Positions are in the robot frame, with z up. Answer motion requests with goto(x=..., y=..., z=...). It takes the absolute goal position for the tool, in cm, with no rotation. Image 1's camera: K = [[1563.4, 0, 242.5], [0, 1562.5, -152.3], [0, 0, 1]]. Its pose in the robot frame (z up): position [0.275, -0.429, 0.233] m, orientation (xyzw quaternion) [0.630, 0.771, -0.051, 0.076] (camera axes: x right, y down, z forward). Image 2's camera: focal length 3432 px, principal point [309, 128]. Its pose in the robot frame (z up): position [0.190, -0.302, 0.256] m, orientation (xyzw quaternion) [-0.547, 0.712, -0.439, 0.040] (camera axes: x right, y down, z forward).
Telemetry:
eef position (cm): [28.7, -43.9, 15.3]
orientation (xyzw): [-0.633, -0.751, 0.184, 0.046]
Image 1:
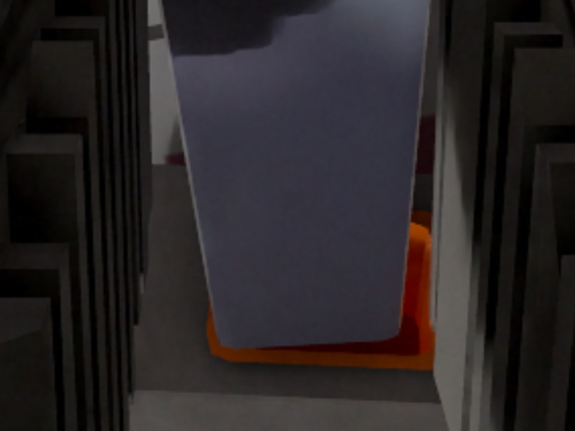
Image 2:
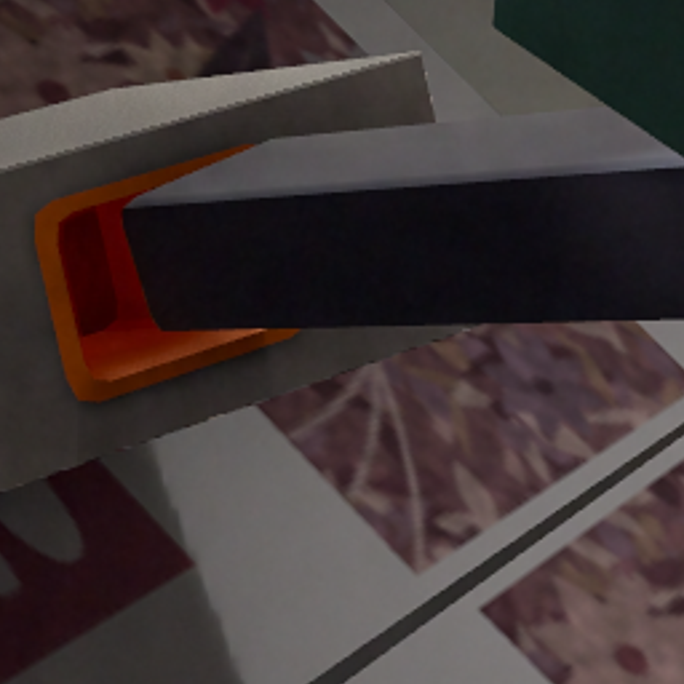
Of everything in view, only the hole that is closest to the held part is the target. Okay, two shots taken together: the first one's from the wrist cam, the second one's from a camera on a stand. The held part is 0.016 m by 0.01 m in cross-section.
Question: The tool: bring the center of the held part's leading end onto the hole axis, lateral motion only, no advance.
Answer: goto(x=28.5, y=-43.7, z=15.1)
